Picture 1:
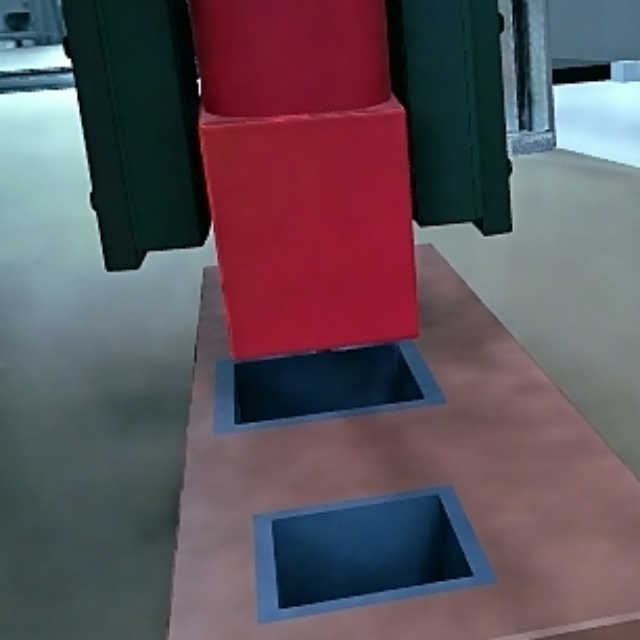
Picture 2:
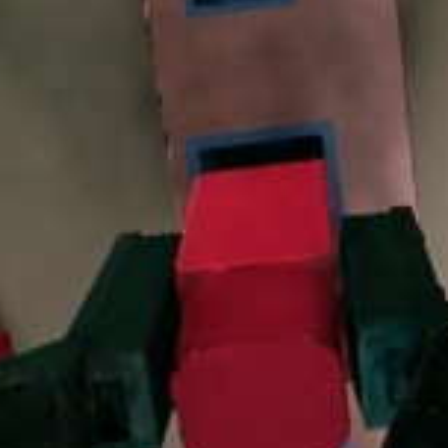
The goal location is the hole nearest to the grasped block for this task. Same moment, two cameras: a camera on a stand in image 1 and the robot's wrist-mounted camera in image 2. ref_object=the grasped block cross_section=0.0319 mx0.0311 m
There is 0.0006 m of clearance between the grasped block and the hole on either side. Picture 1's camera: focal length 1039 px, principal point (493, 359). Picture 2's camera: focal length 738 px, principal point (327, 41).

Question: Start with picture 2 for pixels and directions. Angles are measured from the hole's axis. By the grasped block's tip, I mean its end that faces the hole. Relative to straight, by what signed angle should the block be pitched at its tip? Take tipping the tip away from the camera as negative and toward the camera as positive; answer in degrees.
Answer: -7°
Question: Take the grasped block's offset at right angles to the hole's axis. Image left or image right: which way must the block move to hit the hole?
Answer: Image left
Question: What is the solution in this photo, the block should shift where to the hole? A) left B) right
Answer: A
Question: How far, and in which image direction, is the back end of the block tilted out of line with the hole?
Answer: 2° to the right
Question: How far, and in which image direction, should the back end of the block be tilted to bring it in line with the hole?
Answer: 2° to the left
